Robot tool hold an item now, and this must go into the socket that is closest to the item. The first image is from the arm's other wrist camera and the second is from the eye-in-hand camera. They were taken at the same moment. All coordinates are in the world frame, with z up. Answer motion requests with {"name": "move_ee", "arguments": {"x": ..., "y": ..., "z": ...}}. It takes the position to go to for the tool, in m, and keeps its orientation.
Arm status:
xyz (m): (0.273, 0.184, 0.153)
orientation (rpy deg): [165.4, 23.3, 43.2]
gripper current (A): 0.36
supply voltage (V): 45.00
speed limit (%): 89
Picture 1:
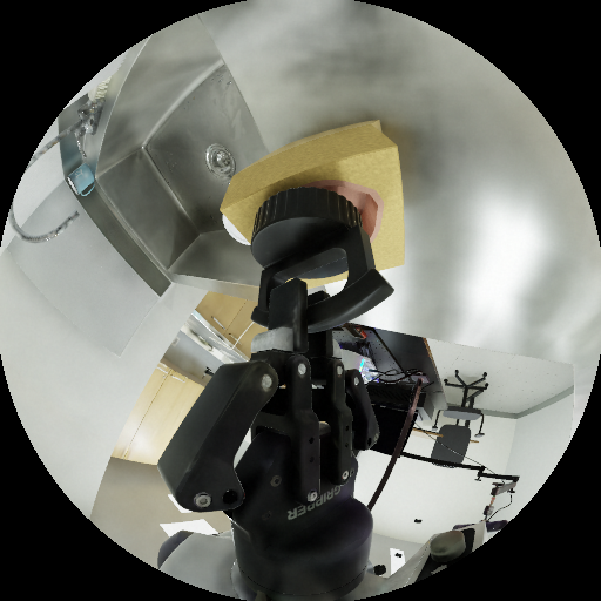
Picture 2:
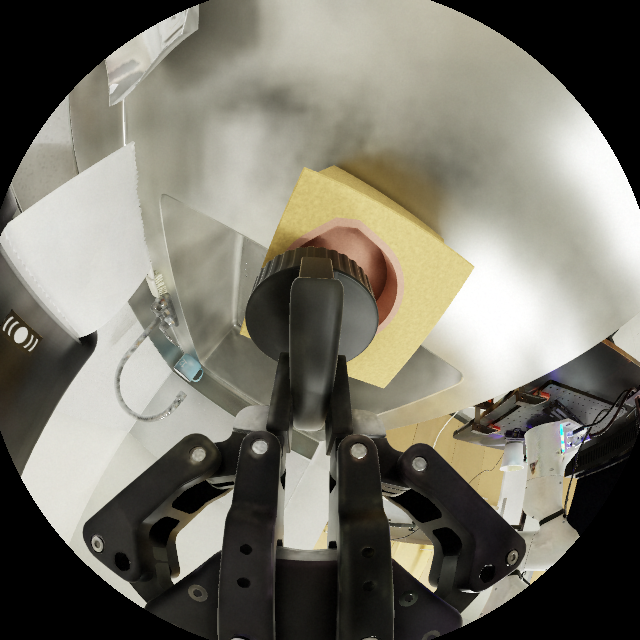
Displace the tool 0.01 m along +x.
{"name": "move_ee", "arguments": {"x": 0.283, "y": 0.184, "z": 0.153}}
